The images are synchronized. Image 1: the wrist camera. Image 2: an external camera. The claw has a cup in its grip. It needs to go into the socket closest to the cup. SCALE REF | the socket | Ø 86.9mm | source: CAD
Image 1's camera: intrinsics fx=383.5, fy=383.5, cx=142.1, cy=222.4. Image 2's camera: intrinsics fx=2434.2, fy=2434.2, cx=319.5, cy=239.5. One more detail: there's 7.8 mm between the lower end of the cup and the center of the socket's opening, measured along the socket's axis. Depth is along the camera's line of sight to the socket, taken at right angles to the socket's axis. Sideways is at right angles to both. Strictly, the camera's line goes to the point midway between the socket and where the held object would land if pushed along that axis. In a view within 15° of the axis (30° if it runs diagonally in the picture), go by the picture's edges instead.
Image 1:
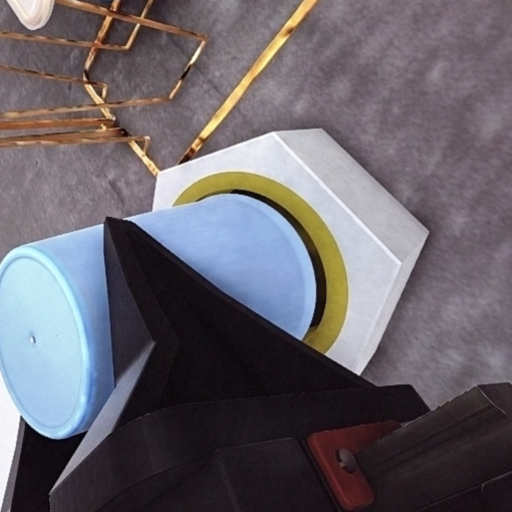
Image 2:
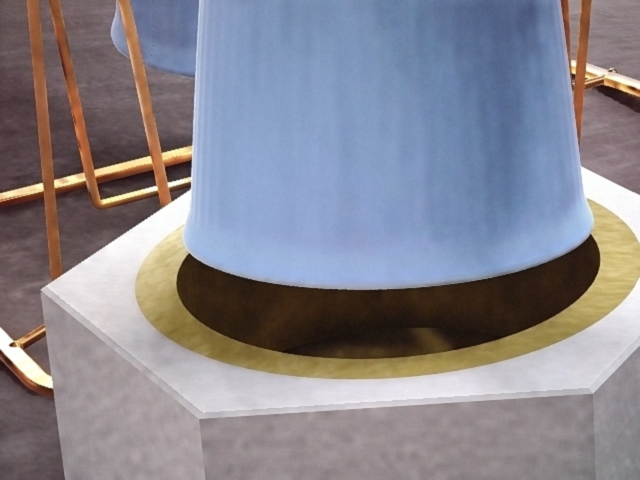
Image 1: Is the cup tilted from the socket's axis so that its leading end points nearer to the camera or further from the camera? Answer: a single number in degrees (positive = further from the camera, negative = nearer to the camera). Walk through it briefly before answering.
If it were straight, the cup would be seen about 38° from end-on
It's seen about 34° from end-on
Its back end leans 38 - 34 = 4° nearer to the camera, so its leading end points further from the camera
Answer: 4

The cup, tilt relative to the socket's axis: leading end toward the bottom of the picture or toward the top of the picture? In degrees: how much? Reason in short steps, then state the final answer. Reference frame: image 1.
Leading end at [229, 279]
50 mm back along its center line: [161, 300]
If it were straight, that would be at [161, 315]
The difference has a component of 14.1 px toward the top of the picture
At about 2.56 px/mm, that's 14.1 / 2.56 = 5.5 mm
Its back end leans asin(5.5 / 50) = 6° that way, so its leading end points toward the bottom of the picture
Answer: Down, 6°

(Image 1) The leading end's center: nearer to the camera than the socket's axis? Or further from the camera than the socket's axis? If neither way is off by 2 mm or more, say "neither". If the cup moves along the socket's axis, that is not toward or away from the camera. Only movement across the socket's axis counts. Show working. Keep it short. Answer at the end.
Image 1: leading end at [229, 279], socket at [236, 274]
Image 2: leading end at [387, 229], socket at [387, 264]
Let g be the gap along the axis, d the offset away from image 1's camera, and s the offset downward in image 1
s ≈ 0.2 mm
In image 1 it looks 4.2 mm out along the axis: 0.6 g + 0.8 d = 4.2
In image 2 it looks 7.1 mm out along the axis: 0.91 g - 0.14 d - 0.38 s = 7.1
Solving: g = 7.8 mm, d = -0.6 mm
Answer: neither
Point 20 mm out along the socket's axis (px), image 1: [214, 286]
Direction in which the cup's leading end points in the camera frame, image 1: [0.71, -0.07, 0.71]
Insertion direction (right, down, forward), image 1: [0.70, -0.20, 0.69]
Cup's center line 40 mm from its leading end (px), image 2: [380, 36]
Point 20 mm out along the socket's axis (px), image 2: [381, 174]
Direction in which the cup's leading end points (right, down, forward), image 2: [0.04, 0.96, 0.28]
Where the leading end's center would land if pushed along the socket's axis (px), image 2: [390, 264]
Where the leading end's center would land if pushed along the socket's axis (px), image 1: [237, 274]
